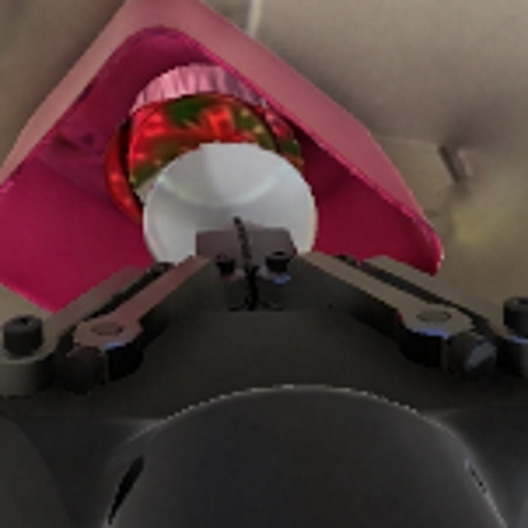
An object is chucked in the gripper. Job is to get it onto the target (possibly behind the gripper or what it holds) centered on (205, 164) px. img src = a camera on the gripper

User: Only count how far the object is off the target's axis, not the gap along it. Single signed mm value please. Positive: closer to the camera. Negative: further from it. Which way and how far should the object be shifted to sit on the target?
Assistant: 2.3
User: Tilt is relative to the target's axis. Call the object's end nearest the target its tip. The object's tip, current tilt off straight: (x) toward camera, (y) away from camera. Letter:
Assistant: y
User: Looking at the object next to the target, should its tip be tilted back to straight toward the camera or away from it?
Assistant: Its tip should be tilted back toward the camera.
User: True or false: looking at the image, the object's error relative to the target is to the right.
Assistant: True
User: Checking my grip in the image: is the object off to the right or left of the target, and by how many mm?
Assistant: Right, 5.7 mm
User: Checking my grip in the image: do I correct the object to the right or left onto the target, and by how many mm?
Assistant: Left, 5.7 mm
